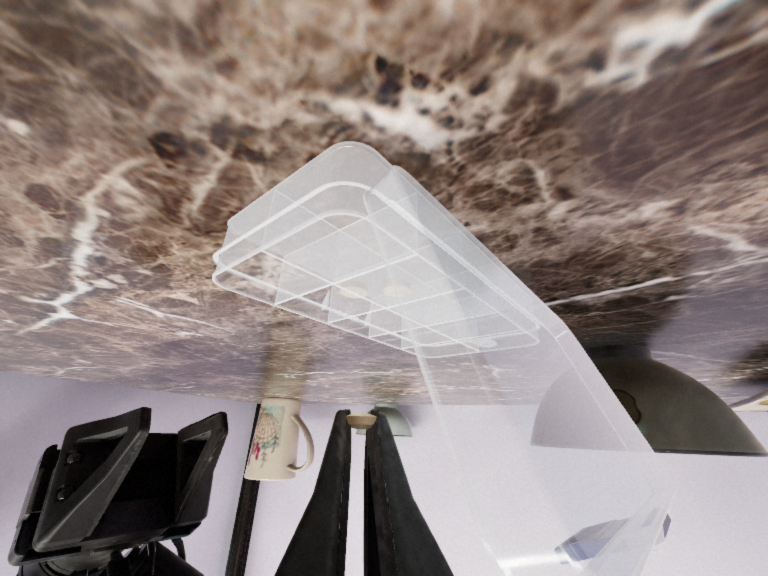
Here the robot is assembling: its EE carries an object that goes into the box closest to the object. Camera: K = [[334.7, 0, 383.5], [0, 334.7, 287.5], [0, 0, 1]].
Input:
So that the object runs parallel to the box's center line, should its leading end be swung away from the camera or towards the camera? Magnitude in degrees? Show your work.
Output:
If it were straight, the object would be seen about 87° from end-on
It's seen about 87° from end-on
Its rear end leans 87 - 87 = 0°
So: 0°
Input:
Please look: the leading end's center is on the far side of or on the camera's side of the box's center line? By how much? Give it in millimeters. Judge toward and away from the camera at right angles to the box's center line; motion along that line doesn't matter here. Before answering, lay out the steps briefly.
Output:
Leading end at [361, 412], box at [376, 324]
Gap along the axis ≈ 33.5 mm
Pushed straight in, it lands at [366, 326]
Its miss has a component of 1.7 px away from the camera
Scale that way ≈ 0.74 px/mm
Offset = 1.7 / 0.74 = 2.3 mm
So: Far side, 2.3 mm
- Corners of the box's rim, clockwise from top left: [328, 323], [385, 308], [423, 326], [368, 337]
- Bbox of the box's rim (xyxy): [328, 308, 423, 337]
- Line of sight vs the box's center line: 72°
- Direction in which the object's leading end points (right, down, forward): [0.02, -0.92, 0.40]
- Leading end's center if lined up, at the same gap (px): [371, 412]
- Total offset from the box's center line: 4.4 mm
